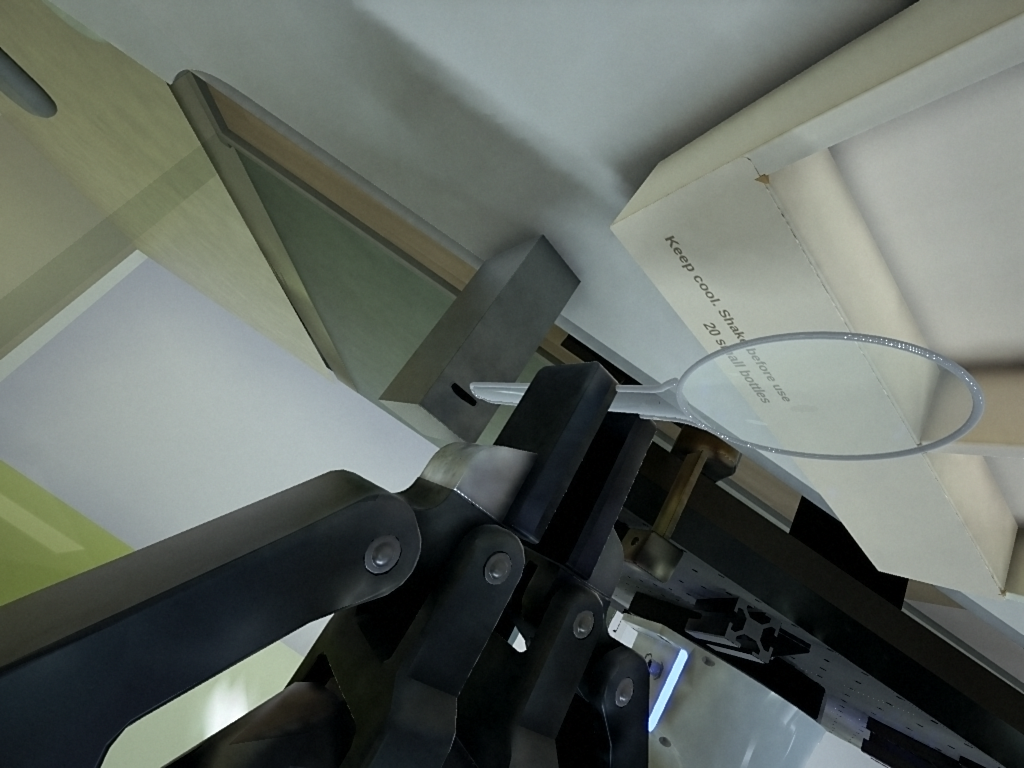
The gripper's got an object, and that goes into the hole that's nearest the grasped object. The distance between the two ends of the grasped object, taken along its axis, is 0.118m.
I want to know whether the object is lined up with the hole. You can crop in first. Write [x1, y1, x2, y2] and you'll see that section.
[410, 350, 520, 460]
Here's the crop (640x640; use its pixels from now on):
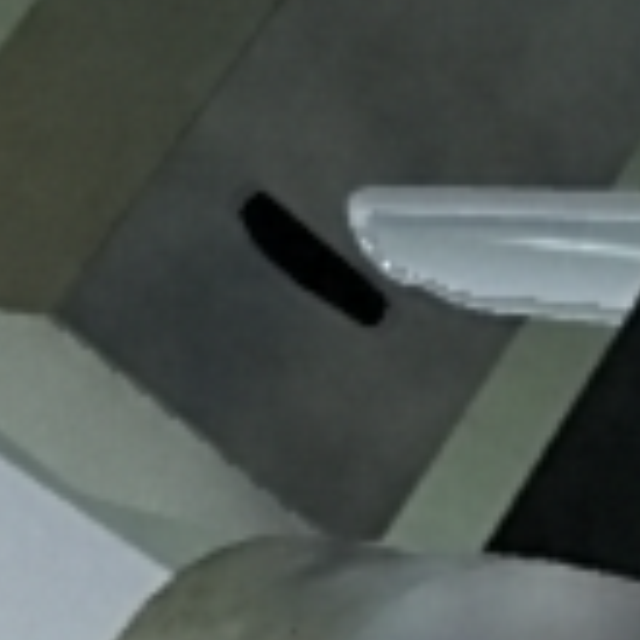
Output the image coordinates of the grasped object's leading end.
(382, 252)
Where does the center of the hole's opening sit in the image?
(312, 263)
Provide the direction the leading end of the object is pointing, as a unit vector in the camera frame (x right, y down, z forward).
[-0.56, 0.00, 0.83]
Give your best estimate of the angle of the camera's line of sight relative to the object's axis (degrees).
29 degrees
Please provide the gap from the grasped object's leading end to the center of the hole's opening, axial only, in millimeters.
4 mm
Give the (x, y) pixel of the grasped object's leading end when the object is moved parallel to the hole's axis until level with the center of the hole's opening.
(353, 251)
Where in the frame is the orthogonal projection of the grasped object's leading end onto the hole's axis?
(341, 265)
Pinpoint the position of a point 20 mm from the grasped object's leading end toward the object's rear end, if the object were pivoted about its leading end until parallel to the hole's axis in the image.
(570, 261)
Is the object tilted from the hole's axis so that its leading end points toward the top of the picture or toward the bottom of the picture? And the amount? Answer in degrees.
0 degrees
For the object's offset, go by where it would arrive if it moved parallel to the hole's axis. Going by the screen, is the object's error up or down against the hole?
The error is up on the screen.
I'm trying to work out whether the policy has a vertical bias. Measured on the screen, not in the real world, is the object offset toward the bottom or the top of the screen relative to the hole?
Top
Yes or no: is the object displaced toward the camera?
No
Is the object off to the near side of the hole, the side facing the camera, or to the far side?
far
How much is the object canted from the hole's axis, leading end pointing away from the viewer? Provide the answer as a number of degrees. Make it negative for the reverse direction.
-1
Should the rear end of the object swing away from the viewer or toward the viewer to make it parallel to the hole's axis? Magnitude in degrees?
toward, 1 degree
